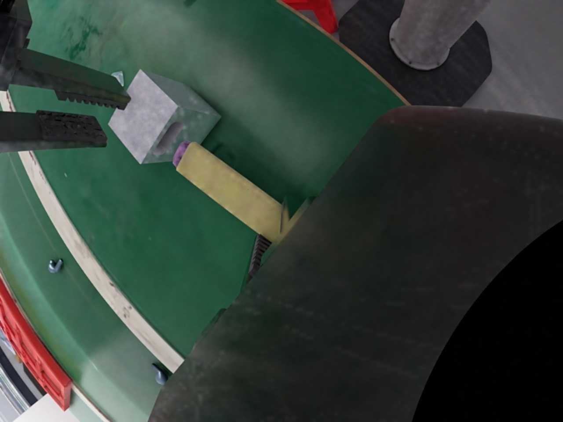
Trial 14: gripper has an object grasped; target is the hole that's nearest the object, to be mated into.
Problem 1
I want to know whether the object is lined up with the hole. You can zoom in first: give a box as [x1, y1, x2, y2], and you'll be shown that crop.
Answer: [120, 100, 280, 260]
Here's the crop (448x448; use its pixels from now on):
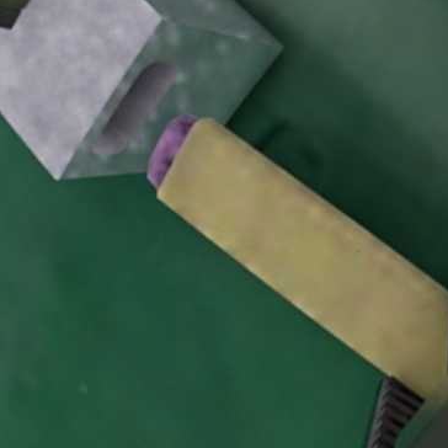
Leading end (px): (163, 142)
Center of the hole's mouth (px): (135, 109)
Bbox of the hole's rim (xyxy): [93, 61, 179, 154]
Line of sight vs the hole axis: 61 degrees
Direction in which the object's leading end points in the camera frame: [-0.80, -0.59, 0.02]
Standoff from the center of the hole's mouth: 11 mm
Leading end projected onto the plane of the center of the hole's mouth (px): (131, 107)
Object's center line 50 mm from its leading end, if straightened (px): (330, 315)

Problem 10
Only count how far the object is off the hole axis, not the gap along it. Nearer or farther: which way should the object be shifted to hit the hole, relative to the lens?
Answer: Farther

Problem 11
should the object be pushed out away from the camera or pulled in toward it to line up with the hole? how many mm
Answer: pushed out away from the camera, 2 mm

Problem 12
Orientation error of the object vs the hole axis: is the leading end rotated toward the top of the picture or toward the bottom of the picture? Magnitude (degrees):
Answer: Down, 8 degrees

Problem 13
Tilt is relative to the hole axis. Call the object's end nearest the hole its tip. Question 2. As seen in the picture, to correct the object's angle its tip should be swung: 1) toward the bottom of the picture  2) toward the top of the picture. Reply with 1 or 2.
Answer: 2
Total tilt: 8 degrees
